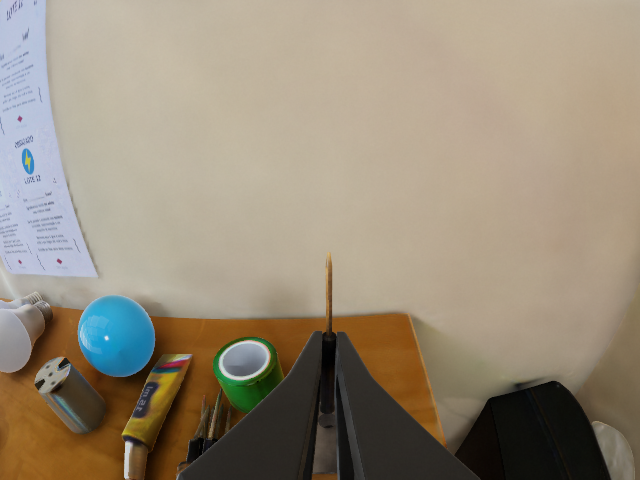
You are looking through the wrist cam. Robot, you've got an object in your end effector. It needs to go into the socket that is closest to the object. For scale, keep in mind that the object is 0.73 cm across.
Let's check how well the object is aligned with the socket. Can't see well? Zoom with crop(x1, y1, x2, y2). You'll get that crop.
crop(290, 380, 390, 480)
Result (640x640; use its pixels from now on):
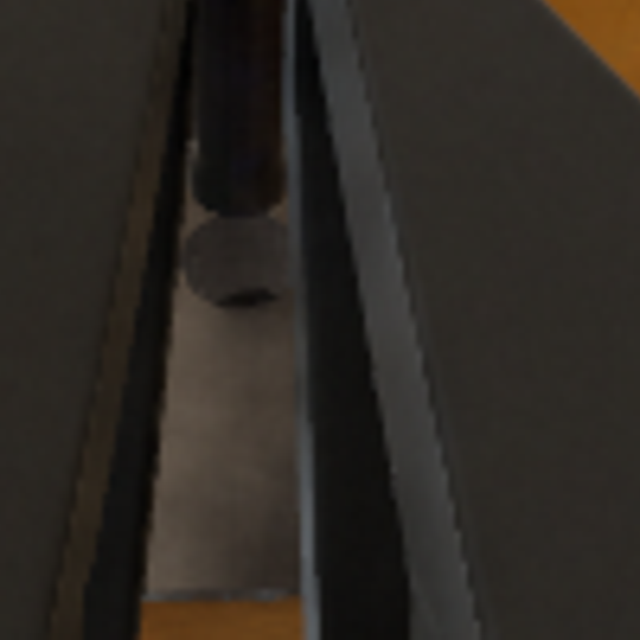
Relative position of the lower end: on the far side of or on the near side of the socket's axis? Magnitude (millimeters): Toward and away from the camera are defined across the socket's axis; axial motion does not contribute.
2.5 mm to the far side
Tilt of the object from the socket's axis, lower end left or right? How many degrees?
5.8° left
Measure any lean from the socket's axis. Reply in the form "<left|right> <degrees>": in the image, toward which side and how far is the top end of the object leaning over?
right 5.8
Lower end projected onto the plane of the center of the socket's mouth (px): [245, 229]
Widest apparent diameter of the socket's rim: 121 px
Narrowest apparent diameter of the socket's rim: 98 px
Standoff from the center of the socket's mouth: 7.0 mm
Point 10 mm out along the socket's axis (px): [229, 193]
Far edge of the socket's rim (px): [232, 210]
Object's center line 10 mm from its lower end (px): [240, 103]
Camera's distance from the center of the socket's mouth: 14.8 cm
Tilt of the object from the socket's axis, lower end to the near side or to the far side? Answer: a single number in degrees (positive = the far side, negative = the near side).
-3.8
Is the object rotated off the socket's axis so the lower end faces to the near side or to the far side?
Near side
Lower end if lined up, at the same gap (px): [232, 214]
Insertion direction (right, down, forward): [0.10, 0.89, 0.44]
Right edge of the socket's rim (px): [300, 249]
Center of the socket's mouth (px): [240, 258]
